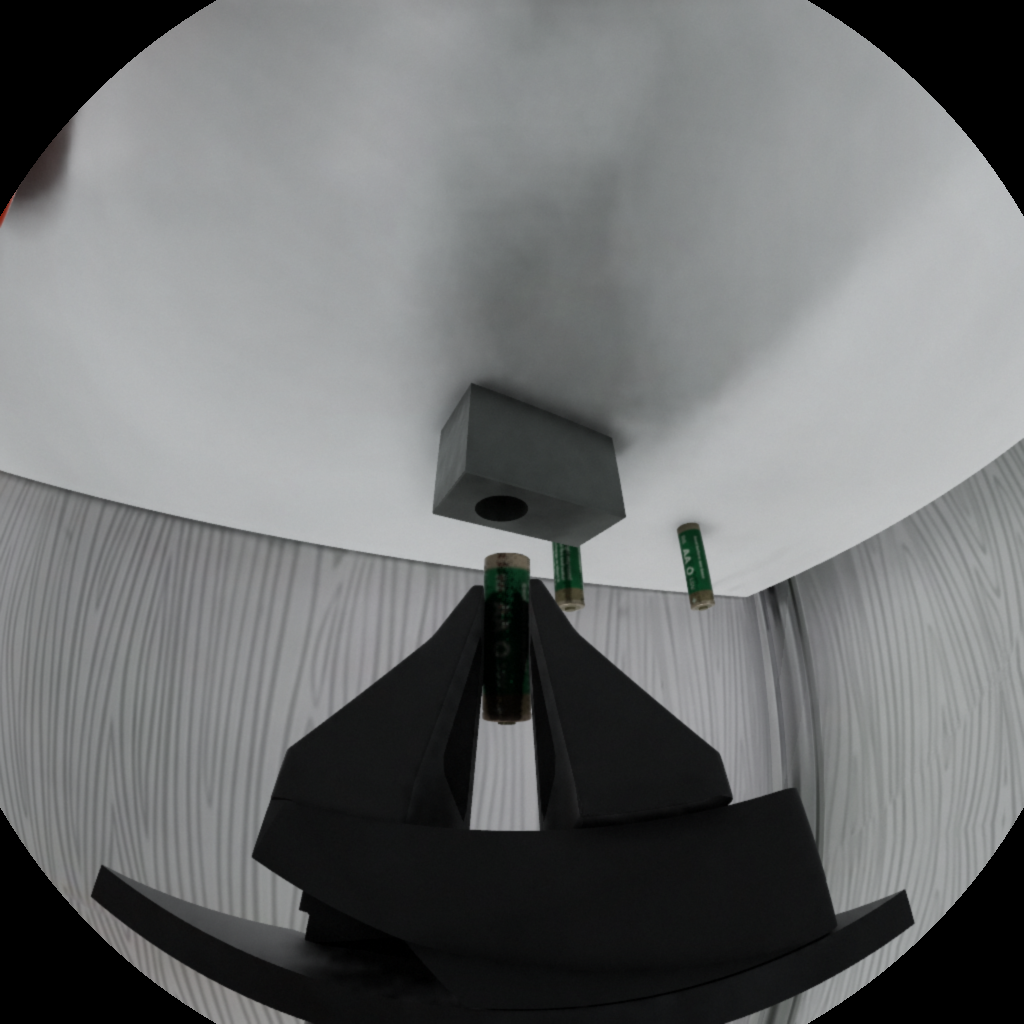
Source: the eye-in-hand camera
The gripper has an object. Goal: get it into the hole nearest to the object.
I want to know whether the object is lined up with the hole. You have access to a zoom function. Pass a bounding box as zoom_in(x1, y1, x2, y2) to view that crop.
zoom_in(330, 420, 670, 760)
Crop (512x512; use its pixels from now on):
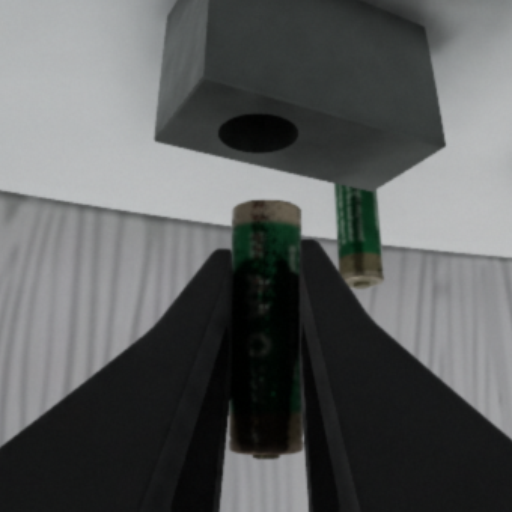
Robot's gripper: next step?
Swing the object's tail end 6° to the near side, pivoting on its leading end. Shift the object 0.0017 m left and 0.0021 m to the near side. Then push it straight in.
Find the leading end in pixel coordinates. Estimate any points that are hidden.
x=266, y=207
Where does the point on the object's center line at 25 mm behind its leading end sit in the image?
x=266, y=329
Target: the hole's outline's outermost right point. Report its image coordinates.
x=298, y=134
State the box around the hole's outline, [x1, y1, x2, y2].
[218, 113, 298, 153]
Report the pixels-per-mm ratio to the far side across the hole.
2.3
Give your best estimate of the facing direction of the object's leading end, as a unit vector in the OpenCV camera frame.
[0.00, -0.92, 0.39]
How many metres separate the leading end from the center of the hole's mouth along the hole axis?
0.0159 m
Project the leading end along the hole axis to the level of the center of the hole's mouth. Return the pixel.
x=266, y=139
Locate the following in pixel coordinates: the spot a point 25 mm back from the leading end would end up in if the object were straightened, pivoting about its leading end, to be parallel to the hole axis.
x=267, y=327
